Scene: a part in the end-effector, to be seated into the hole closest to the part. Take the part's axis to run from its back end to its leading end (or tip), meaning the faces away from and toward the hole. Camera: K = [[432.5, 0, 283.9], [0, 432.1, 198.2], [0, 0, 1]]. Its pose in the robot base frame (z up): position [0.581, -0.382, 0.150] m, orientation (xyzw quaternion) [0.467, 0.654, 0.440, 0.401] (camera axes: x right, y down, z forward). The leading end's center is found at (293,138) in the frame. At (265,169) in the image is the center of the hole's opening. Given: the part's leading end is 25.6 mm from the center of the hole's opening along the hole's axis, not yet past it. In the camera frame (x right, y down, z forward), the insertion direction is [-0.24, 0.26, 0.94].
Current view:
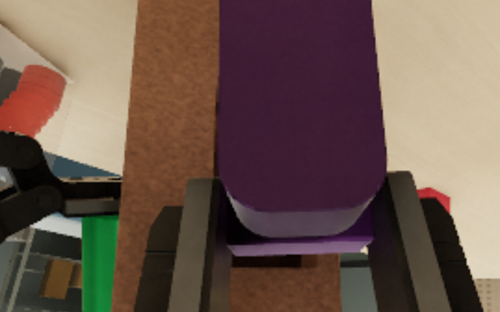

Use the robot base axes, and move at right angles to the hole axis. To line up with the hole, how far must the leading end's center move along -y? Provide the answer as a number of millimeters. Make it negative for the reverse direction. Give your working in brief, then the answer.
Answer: Move right ≈ -2.3 mm, along [0.00, 0.99, -0.12]
Move down in the image ≈ 0.0 mm, along [0.00, 0.12, 0.99]
y: -2.3 × 0.99 + 0.0 × 0.12 = -2.3 mm
Final answer: 2.3
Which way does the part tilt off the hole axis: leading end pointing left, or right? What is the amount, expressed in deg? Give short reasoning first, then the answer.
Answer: Leading end at (293,138)
30 mm back along its center line: (296,79)
If it were straight, that would be at (331,81)
The difference has a component of 34.4 px left
At about 4.77 px/mm, that's 34.4 / 4.77 = 7.2 mm
Its back end leans asin(7.2 / 30) = 14° that way, so its leading end points right
Final answer: Right, 14 degrees
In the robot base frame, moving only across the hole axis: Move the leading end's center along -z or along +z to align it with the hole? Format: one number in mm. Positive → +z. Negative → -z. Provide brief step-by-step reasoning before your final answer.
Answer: Move right ≈ -2.3 mm, along [0.00, 0.99, -0.12]
Move down in the image ≈ 0.0 mm, along [0.00, 0.12, 0.99]
z: -2.3 × -0.12 + 0.0 × 0.99 = 0.3 mm
Final answer: 0.3
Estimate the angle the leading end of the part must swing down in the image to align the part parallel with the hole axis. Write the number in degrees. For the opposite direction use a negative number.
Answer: 0
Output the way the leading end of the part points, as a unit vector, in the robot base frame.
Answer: [0.97, 0.24, -0.03]
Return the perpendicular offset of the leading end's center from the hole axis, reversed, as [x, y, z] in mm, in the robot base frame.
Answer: [0.0, -2.3, 0.3]
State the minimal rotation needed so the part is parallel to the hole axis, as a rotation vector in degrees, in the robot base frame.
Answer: [0, -2, -14]
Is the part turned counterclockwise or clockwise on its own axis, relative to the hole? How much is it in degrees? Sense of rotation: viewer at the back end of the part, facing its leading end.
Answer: Counterclockwise, 1 degree
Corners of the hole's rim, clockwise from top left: (216,75), (311,86), (317,268), (210,267)
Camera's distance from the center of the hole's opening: 14.0 cm
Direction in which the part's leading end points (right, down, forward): [0.00, 0.27, 0.96]
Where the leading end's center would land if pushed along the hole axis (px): (272,169)
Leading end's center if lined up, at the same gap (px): (284,138)
